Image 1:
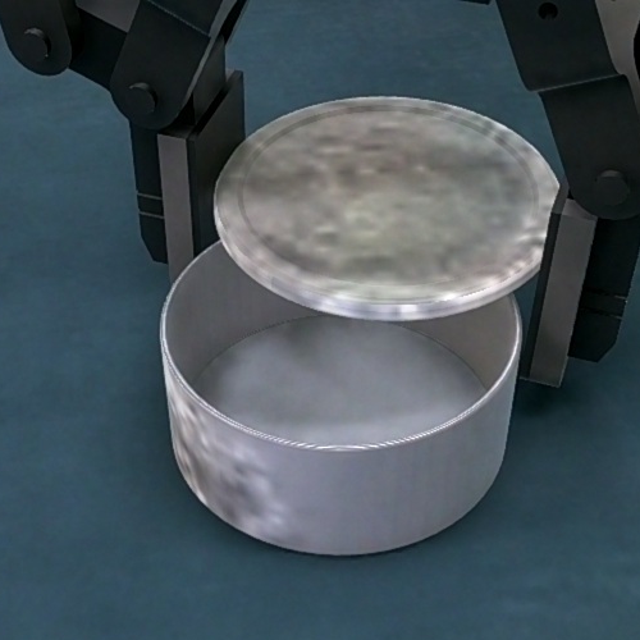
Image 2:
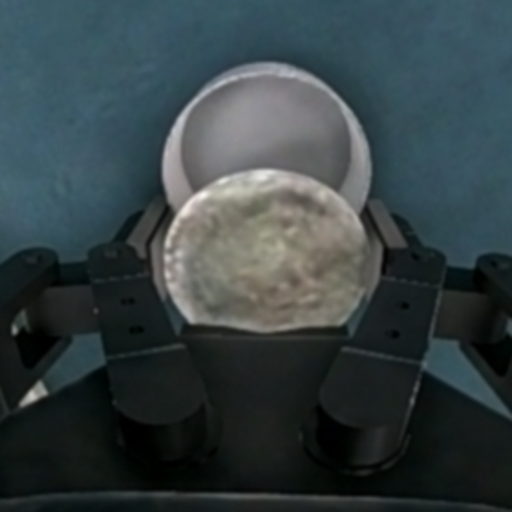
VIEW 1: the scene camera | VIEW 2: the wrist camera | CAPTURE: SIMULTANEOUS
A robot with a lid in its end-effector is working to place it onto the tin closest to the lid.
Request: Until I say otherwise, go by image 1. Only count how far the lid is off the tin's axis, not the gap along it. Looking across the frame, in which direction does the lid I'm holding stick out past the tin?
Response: To the right.
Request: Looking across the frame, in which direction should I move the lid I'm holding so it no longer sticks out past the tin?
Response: To the left.
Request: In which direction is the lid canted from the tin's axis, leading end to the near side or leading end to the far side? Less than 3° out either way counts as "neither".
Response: neither
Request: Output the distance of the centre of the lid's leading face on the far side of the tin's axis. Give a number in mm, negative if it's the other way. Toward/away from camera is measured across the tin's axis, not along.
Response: 25.2
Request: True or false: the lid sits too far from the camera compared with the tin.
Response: True
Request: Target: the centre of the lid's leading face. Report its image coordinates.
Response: (385, 206)
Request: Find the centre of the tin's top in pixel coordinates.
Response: (338, 316)
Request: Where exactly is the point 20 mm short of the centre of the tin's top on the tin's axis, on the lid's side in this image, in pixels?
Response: (340, 215)
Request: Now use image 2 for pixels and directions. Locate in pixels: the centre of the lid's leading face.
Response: (266, 266)
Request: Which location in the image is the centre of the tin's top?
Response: (266, 176)
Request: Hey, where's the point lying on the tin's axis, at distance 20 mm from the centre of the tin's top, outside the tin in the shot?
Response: (267, 204)
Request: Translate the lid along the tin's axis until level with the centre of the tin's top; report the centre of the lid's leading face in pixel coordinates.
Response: (266, 261)
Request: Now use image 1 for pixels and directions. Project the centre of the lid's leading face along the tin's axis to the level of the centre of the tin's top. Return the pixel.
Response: (384, 220)
